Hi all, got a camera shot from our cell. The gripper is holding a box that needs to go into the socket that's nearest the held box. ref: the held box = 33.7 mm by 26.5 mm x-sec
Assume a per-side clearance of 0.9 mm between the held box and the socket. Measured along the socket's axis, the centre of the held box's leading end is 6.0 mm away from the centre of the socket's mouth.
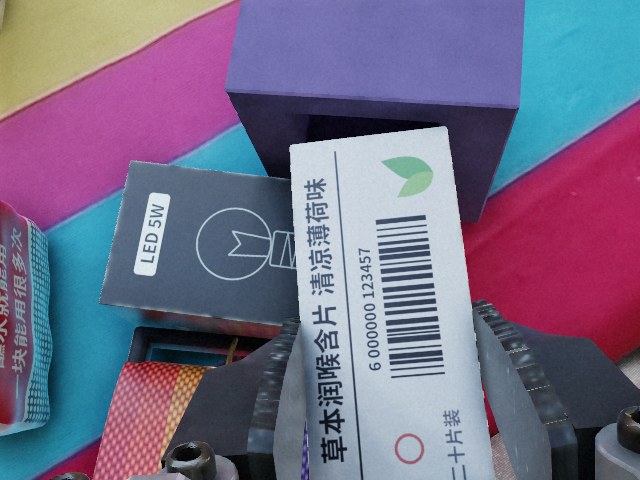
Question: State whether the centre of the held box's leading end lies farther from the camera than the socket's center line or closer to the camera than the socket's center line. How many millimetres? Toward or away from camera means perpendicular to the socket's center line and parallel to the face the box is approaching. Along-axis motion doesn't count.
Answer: Closer, 6.2 mm
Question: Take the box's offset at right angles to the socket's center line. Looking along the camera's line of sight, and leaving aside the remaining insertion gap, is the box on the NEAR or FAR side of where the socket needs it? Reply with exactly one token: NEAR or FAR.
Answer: NEAR
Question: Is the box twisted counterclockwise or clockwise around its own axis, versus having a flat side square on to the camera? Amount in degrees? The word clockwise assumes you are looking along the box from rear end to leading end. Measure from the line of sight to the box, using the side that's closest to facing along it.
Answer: Counterclockwise, 1°
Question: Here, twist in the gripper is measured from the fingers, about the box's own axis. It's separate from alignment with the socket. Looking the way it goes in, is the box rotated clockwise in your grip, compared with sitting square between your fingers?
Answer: No
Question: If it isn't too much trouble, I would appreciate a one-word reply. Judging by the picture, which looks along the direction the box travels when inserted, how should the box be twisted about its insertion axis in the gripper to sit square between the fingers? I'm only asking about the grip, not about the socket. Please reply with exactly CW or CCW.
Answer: CW
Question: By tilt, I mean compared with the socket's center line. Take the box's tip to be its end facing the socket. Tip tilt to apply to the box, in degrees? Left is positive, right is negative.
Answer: -12°
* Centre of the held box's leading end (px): [369, 158]
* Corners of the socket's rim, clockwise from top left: [283, 112], [442, 122], [436, 173], [301, 163]
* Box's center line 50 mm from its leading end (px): [392, 380]
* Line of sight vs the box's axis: 66°
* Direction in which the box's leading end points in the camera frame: [-0.07, -0.95, 0.29]
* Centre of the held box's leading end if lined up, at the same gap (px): [362, 168]
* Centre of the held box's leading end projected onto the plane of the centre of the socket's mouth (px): [372, 134]
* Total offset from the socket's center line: 6.4 mm
